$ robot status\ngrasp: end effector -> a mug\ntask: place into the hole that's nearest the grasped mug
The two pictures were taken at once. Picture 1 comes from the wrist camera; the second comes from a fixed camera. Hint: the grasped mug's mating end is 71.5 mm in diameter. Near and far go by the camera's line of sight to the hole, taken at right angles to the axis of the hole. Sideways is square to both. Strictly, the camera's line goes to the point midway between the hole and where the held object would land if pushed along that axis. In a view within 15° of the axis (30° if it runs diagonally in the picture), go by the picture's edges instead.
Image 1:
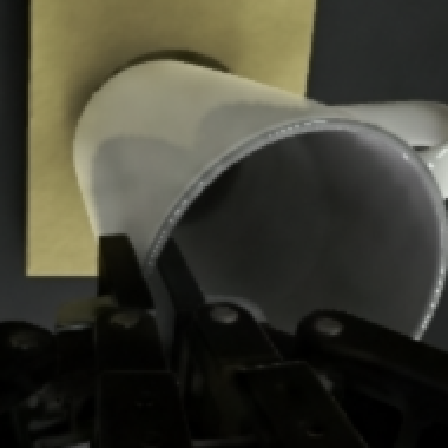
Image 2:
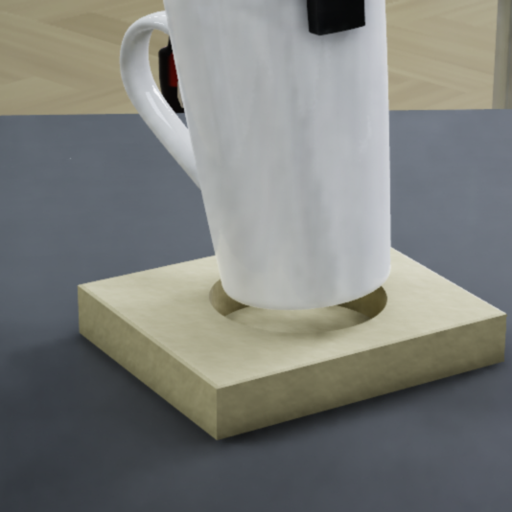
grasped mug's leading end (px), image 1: [159, 146]
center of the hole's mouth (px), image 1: [170, 138]
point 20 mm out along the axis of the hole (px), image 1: [180, 156]
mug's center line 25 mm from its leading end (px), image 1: [178, 165]
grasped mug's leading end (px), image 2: [307, 279]
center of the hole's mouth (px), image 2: [298, 295]
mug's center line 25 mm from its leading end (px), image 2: [301, 221]
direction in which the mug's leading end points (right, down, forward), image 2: [0.07, 0.91, 0.40]
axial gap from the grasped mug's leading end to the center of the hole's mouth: 9.6 mm
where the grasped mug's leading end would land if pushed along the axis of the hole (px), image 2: [307, 301]
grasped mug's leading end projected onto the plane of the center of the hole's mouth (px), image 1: [155, 138]

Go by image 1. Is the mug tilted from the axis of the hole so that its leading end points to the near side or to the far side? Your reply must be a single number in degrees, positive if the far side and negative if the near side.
1

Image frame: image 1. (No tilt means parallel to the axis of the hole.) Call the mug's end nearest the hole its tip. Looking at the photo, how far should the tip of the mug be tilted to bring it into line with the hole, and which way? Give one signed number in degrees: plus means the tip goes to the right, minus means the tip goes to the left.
7°

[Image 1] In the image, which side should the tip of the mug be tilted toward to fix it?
Right

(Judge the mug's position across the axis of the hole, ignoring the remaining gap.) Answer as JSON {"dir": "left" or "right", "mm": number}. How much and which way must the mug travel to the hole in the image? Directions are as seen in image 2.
{"dir": "left", "mm": 3.4}

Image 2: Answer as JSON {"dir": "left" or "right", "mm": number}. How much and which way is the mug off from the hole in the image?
{"dir": "right", "mm": 3.4}
